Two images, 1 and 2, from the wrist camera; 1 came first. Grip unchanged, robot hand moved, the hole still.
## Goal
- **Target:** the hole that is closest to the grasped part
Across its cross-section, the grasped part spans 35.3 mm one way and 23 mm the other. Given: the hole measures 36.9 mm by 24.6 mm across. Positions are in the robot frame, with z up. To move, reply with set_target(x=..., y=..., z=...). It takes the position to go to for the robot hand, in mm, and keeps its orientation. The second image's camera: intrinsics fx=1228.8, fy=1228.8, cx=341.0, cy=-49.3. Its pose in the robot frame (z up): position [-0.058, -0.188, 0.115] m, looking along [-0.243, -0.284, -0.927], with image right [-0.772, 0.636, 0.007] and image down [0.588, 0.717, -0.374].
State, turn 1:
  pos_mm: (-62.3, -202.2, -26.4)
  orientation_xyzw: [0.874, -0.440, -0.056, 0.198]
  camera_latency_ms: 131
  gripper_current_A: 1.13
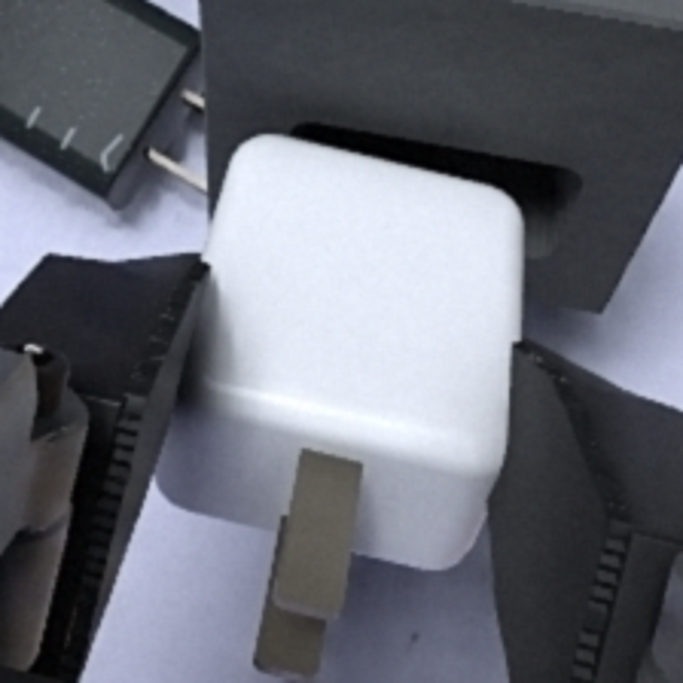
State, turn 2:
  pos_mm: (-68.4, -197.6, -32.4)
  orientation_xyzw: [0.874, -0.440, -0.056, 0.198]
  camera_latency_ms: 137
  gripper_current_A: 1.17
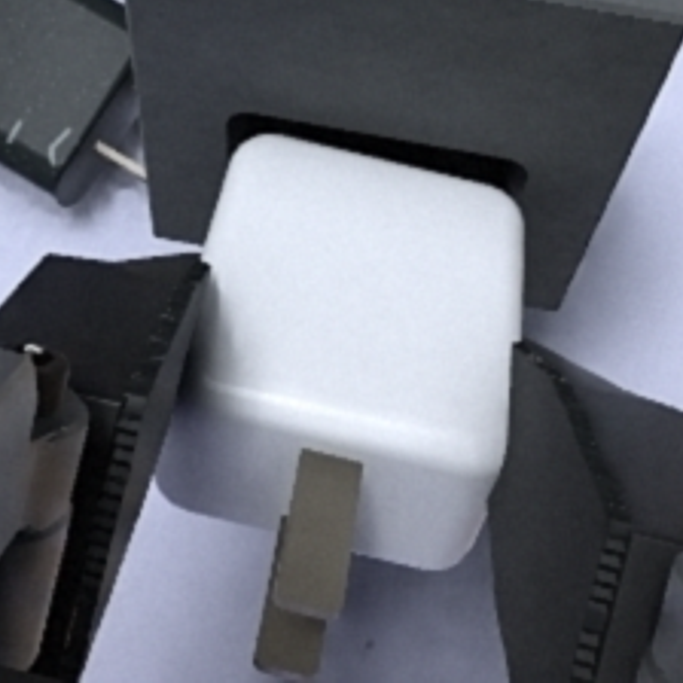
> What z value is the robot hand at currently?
-32.4 mm
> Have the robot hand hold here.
set_target(x=-68.4, y=-197.6, z=-32.4)
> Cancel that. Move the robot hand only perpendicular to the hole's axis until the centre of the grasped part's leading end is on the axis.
set_target(x=-68.2, y=-197.8, z=-32.3)
